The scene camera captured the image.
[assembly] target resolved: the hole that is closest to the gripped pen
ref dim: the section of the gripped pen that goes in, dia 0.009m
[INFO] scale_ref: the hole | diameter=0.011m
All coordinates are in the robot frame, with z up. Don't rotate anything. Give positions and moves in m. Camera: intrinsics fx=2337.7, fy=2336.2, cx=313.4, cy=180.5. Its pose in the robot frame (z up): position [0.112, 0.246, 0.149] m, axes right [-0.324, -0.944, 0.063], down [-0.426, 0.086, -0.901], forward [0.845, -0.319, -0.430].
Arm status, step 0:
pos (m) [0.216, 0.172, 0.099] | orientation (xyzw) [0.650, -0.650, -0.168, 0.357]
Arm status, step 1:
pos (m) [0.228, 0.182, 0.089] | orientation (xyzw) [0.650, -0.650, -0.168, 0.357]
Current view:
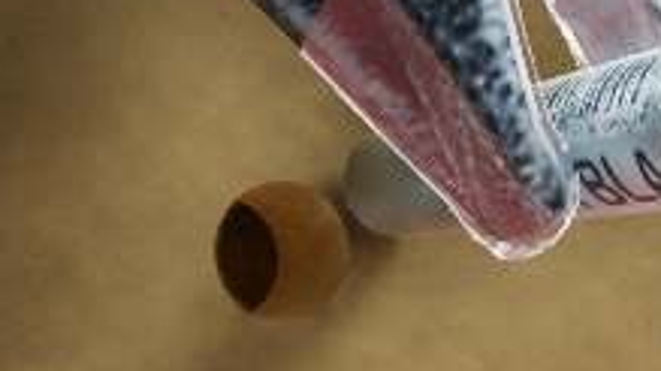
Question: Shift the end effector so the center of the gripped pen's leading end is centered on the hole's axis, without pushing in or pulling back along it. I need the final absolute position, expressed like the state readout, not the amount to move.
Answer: [0.226, 0.191, 0.085]
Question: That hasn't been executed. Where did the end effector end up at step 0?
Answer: [0.216, 0.172, 0.099]
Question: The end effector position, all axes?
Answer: [0.228, 0.182, 0.089]
